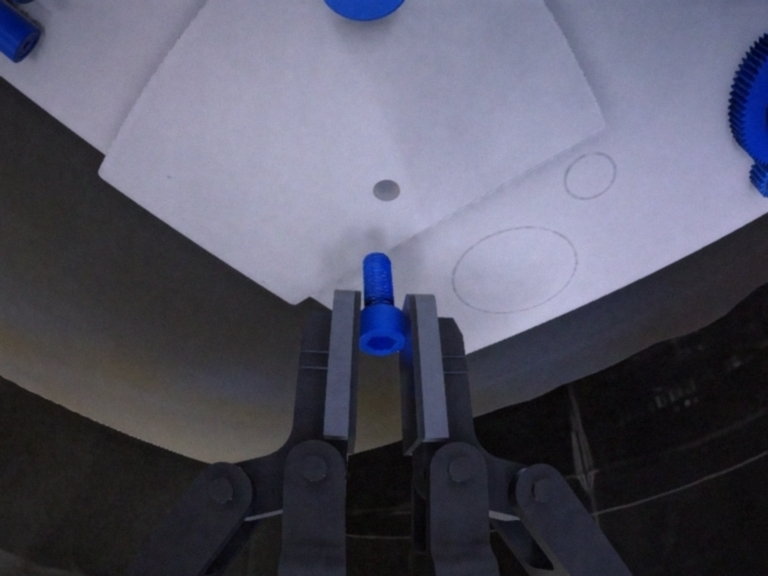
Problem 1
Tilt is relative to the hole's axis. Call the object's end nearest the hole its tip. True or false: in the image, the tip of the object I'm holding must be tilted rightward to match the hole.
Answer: True
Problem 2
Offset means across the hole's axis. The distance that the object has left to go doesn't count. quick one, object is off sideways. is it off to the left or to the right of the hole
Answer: to the left
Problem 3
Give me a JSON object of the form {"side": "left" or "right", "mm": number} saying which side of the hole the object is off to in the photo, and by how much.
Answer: {"side": "left", "mm": 2.8}
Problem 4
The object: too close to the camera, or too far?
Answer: Too far
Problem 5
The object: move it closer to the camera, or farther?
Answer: Closer
